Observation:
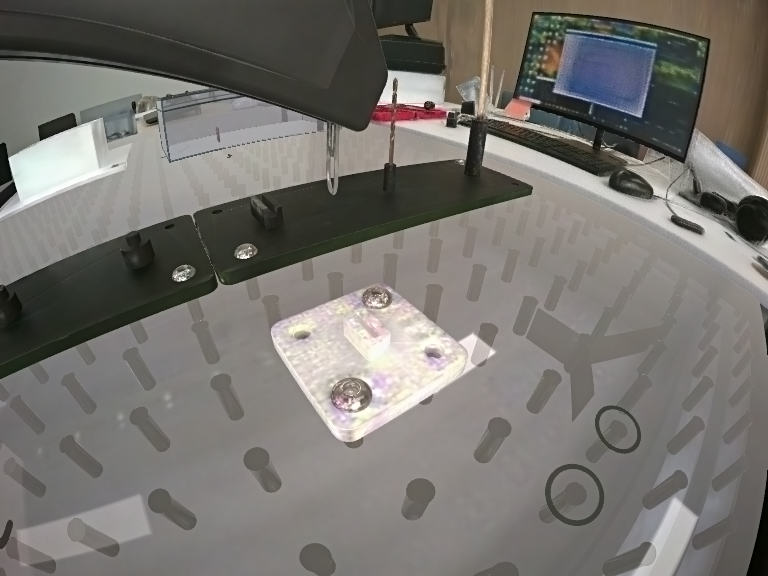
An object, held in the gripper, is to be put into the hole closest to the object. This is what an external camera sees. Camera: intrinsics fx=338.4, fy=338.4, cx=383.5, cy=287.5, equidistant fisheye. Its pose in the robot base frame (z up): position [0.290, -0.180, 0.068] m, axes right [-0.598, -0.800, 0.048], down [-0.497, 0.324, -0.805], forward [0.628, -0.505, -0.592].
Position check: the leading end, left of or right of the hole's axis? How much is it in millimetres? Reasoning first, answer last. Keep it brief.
Leading end at [331, 194], hole at [366, 324]
Gap along the axis ≈ 32.2 mm
Pushed straight in, it lands at [336, 316]
Its miss has a component of 29.8 px left
Scale that way ≈ 4.02 px/mm
Offset = 29.8 / 4.02 = 7.4 mm
Answer: 7.4 mm left

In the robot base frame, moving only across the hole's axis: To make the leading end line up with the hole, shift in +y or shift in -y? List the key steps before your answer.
Move right ≈ 7.4 mm, along [-0.53, -0.85, 0.00]
Move away from the camera ≈ -3.2 mm, along [0.85, -0.53, 0.00]
y: 7.4 × -0.85 + -3.2 × -0.53 = -4.6 mm
Answer: -y

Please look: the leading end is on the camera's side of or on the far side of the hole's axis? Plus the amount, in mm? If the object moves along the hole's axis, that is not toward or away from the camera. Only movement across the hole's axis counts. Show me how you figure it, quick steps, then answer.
Leading end at [331, 194], hole at [366, 324]
Gap along the axis ≈ 32.2 mm
Pushed straight in, it lands at [336, 316]
Its miss has a component of 8.7 px away from the camera
Scale that way ≈ 2.68 px/mm
Offset = 8.7 / 2.68 = 3.2 mm
Answer: 3.2 mm to the far side

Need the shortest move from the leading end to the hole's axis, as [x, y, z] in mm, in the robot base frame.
[-6.7, -4.6, 0.0]

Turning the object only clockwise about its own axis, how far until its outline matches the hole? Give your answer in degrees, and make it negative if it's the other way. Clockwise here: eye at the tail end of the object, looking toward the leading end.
-16

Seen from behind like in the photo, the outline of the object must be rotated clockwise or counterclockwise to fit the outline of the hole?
counterclockwise

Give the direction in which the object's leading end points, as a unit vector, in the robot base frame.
[0.01, 0.03, -1.00]
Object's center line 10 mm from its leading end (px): [332, 145]
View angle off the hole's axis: 47°
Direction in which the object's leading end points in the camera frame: [-0.07, 0.81, 0.58]
